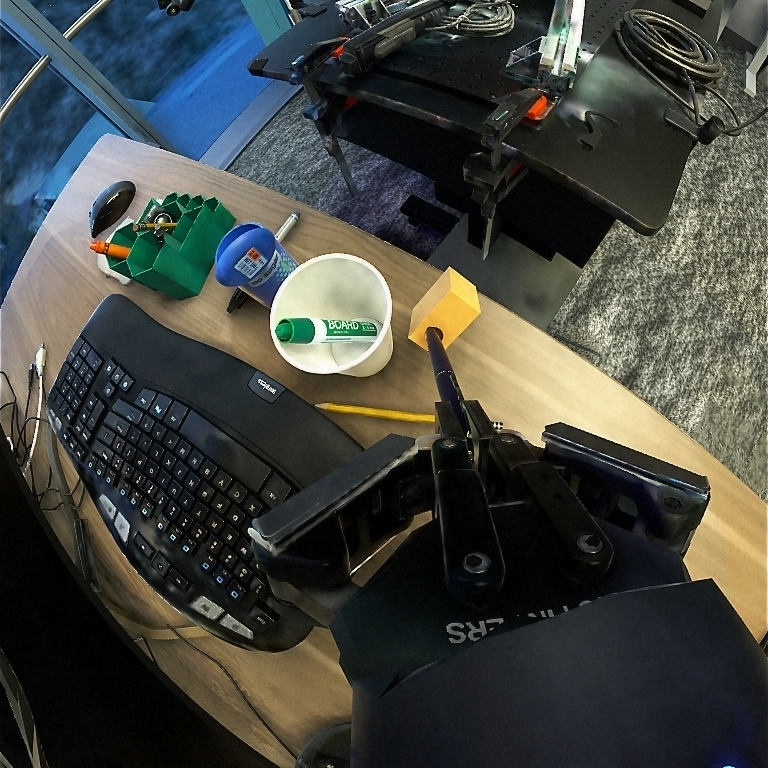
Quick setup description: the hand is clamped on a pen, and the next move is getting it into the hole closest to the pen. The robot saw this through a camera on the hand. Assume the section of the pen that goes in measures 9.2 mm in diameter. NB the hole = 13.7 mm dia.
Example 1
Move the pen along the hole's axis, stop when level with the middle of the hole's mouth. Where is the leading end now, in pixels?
(430, 325)
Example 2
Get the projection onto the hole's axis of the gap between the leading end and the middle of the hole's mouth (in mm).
7.0 mm
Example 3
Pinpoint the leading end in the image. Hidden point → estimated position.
(430, 330)
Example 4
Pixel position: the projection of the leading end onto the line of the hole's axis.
(433, 340)
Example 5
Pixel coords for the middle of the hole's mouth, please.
(433, 335)
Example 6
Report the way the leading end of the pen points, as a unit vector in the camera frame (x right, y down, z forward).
[-0.01, -0.49, 0.87]
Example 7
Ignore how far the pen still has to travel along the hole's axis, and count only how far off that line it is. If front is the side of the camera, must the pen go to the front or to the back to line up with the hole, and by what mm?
To the back, 8.1 mm.
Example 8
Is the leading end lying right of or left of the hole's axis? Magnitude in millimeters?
left, 2.8 mm
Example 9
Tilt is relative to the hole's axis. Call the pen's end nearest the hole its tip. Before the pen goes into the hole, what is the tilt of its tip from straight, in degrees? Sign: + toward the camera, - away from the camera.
-7°
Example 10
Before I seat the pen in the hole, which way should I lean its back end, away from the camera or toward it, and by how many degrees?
Away from the camera, by 7 degrees.
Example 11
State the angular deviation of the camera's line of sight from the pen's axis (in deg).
22 deg
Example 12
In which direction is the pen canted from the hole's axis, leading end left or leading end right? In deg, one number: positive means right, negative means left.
-8
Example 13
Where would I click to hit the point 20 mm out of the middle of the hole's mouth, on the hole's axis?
(433, 350)
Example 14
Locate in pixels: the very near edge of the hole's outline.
(434, 326)
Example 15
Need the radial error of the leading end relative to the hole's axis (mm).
8.5 mm
